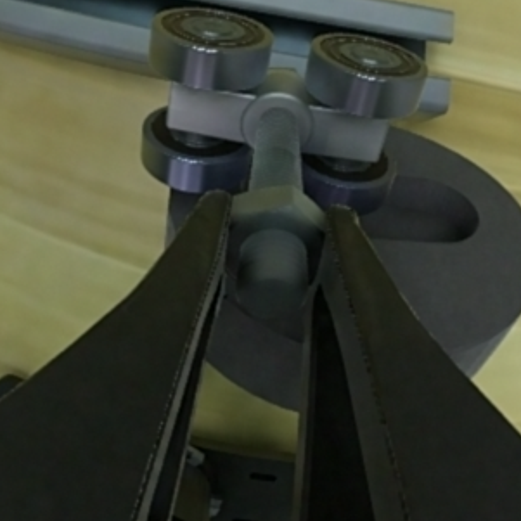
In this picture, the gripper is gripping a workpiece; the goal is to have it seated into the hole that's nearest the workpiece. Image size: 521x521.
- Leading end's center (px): (265, 173)
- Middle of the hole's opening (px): (365, 201)
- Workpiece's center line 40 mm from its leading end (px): (288, 61)
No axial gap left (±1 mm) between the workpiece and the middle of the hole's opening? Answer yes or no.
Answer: No
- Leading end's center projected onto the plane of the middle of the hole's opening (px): (263, 183)
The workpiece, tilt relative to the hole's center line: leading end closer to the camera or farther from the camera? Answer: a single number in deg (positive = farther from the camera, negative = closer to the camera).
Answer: 0
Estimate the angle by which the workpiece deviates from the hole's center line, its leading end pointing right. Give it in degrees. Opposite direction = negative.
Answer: 0
